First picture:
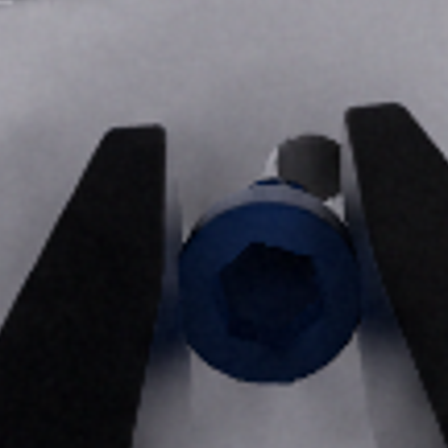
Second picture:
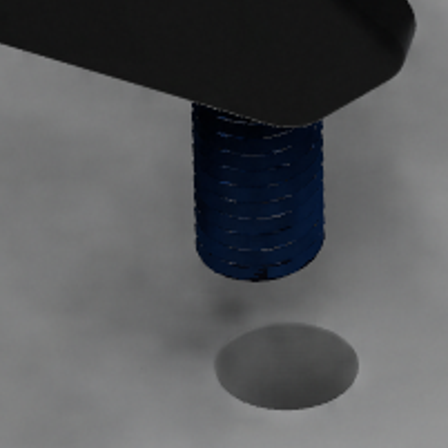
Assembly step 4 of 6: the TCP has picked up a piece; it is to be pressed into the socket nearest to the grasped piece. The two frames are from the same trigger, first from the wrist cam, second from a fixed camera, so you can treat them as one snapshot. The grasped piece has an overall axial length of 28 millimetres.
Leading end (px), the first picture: (275, 221)
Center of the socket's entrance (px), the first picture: (310, 180)
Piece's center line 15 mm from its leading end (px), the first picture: (271, 255)
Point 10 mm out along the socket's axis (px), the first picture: (304, 198)
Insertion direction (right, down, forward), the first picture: [0.15, -0.04, 0.99]
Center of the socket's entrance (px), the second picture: (286, 364)
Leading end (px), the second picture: (260, 242)
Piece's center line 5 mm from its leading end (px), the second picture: (258, 181)
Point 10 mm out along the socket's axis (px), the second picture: (285, 236)
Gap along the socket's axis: 7.0 mm
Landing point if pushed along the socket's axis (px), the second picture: (261, 331)
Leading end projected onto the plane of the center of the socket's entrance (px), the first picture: (281, 207)

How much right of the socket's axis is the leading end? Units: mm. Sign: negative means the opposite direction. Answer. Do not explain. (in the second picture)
-1.6

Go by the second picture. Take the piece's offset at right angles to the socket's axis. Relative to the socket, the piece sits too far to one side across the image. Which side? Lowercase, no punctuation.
left

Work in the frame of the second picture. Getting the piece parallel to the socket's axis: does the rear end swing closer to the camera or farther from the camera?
Farther

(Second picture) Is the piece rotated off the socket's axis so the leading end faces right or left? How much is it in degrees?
1 degree right

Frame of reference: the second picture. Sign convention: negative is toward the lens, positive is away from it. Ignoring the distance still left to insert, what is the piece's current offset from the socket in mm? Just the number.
3.4

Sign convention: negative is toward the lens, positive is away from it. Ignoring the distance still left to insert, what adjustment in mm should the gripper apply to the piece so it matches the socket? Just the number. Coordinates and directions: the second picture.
-3.4
